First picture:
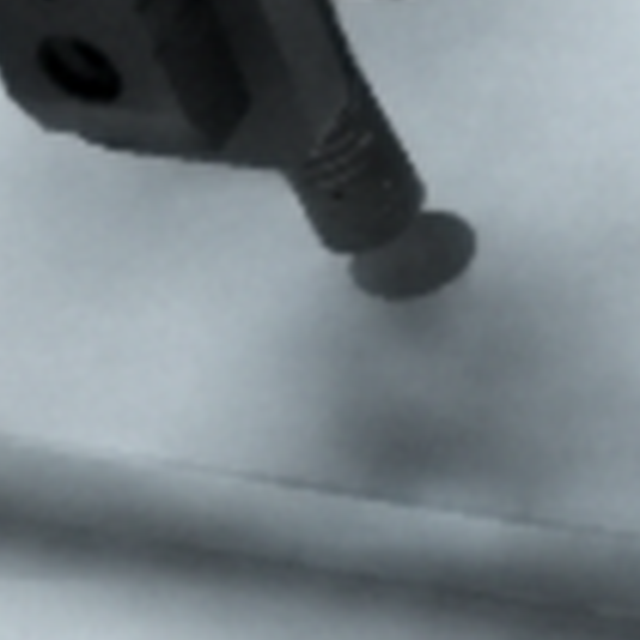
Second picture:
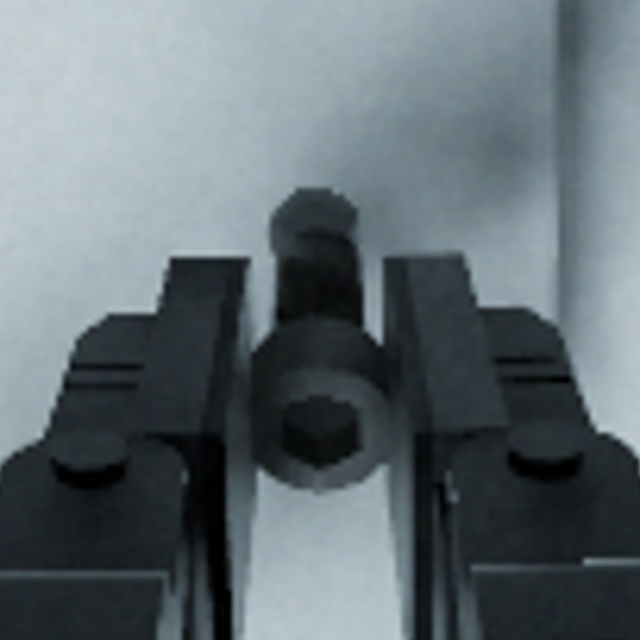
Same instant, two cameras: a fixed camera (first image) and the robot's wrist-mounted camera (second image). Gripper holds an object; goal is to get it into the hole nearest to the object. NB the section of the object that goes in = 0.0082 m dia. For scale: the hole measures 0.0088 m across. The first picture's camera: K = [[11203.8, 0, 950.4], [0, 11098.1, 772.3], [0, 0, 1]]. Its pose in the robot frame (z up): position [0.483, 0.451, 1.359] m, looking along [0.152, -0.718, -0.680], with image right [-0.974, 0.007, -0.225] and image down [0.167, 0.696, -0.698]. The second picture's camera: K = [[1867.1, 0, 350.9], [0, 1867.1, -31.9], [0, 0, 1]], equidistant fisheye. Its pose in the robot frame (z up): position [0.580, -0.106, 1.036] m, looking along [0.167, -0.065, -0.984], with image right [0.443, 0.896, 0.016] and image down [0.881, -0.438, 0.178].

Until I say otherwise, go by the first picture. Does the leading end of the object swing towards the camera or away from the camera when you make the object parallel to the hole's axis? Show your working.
If it were straight, the object would be seen about 51° from end-on
It's seen about 57° from end-on
Its back end leans 57 - 51 = 6° away from the camera, so its leading end points towards the camera
Answer: Away

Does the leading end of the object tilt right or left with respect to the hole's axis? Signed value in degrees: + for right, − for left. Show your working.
Leading end at (374, 218)
10 mm back along its center line: (316, 110)
If it were straight, that would be at (336, 112)
The difference has a component of 19.3 px left
At about 14.59 px/mm, that's 19.3 / 14.59 = 1.3 mm
Its back end leans asin(1.3 / 10) = 7° that way, so its leading end points right
Answer: 7

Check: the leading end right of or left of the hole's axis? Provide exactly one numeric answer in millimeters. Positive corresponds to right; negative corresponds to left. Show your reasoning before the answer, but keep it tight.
Leading end at (374, 218), hole at (413, 253)
Gap along the axis ≈ 3.3 mm
Pushed straight in, it lands at (387, 252)
Its miss has a component of 23.8 px left
Scale that way ≈ 14.43 px/mm
Offset = 23.8 / 14.43 = 1.6 mm
Answer: -1.6
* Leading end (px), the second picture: (318, 263)
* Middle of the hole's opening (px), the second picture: (315, 233)
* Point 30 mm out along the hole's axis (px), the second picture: (314, 350)
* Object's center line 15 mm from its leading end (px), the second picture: (319, 347)
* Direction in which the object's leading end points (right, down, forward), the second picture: [-0.02, -0.34, 0.94]
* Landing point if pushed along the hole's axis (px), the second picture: (318, 252)

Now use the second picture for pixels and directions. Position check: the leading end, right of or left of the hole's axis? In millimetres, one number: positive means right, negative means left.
0.3
